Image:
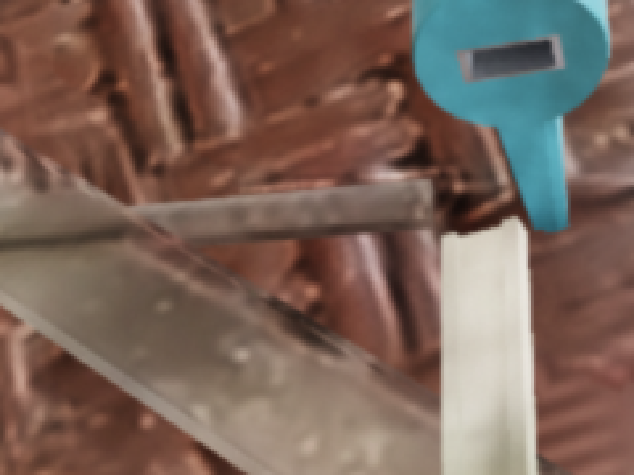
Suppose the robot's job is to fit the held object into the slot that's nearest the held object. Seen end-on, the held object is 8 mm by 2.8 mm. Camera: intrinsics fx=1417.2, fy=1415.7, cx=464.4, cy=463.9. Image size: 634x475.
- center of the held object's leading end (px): (483, 234)
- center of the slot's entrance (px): (510, 59)
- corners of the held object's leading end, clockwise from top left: (440, 236), (517, 216), (527, 232), (451, 251)
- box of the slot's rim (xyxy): [465, 38, 556, 79]
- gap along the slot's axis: 23.2 mm
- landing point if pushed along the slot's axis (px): (480, 62)
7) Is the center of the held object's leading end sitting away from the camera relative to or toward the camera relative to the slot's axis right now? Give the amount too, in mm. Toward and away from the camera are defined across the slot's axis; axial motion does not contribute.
0.3 mm away
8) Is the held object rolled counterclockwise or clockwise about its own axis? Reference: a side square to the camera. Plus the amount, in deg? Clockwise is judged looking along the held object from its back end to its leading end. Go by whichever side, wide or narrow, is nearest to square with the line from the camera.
20° counterclockwise
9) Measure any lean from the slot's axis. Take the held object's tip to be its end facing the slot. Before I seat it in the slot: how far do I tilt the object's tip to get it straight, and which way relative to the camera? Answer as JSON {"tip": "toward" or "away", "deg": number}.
{"tip": "away", "deg": 2}
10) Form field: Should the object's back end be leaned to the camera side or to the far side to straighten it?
The back end should be leaned 2° to the camera side.
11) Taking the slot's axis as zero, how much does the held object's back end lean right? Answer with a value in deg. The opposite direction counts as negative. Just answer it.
0
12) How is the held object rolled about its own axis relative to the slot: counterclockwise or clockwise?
counterclockwise
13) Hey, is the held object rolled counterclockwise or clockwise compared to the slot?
counterclockwise
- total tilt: 2°
